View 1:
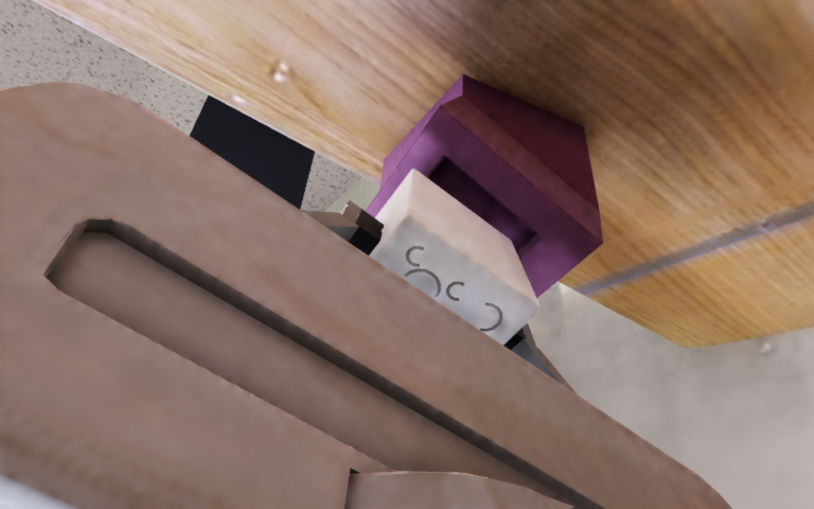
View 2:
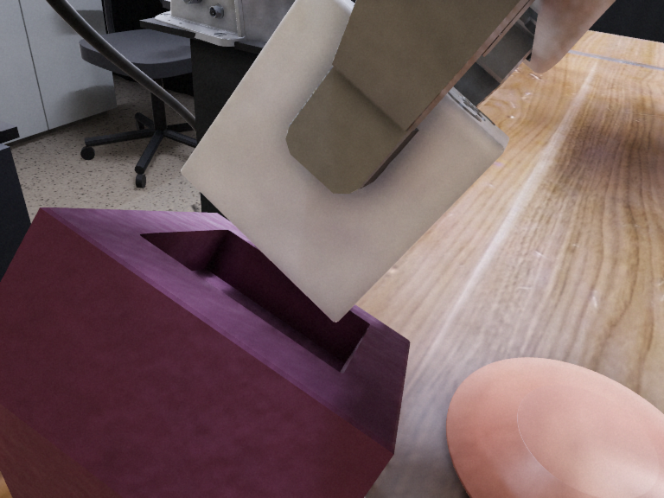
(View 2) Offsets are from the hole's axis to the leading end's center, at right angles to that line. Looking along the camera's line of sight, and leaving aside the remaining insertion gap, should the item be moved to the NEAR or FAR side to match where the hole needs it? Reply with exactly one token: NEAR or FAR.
NEAR

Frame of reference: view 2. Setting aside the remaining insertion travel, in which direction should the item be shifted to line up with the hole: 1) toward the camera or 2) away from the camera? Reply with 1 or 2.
1

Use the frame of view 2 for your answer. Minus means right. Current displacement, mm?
3.0 mm

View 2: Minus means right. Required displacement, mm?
-3.0 mm

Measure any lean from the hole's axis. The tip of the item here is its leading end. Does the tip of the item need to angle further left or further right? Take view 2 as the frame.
Further right

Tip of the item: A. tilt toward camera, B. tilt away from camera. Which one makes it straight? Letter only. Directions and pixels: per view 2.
A

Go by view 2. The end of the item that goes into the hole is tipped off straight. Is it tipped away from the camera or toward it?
away
